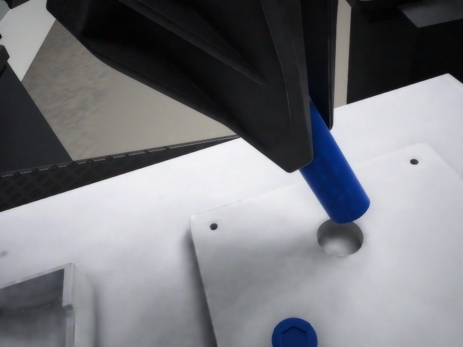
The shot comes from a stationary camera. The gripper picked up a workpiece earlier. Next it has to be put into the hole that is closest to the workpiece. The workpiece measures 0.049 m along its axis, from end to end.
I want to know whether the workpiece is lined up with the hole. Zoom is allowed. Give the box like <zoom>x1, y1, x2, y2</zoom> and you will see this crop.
<zoom>240, 160, 420, 340</zoom>
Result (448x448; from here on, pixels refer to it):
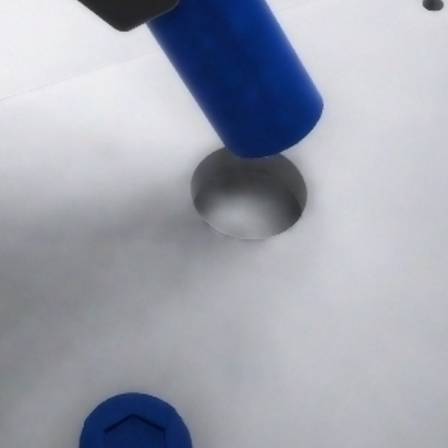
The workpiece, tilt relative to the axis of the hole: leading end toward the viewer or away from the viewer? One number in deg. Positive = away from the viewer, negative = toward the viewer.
-12
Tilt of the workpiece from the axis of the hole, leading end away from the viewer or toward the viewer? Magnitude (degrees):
Toward, 12 degrees
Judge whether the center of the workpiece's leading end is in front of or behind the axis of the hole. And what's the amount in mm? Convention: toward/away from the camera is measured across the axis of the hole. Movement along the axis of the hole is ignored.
Behind, 6 mm
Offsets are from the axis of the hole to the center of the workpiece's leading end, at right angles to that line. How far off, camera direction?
6 mm too far from the camera.
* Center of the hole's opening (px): [247, 189]
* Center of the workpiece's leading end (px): [273, 122]
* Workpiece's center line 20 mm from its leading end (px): [210, 21]
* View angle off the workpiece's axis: 55 degrees
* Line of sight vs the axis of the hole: 34 degrees
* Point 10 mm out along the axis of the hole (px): [249, 150]
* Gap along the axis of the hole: 9 mm
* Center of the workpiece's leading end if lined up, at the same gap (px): [249, 153]
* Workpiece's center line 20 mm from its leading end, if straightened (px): [280, 30]
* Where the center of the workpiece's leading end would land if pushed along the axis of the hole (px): [270, 158]
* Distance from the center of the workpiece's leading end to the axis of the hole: 7 mm
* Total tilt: 30 degrees
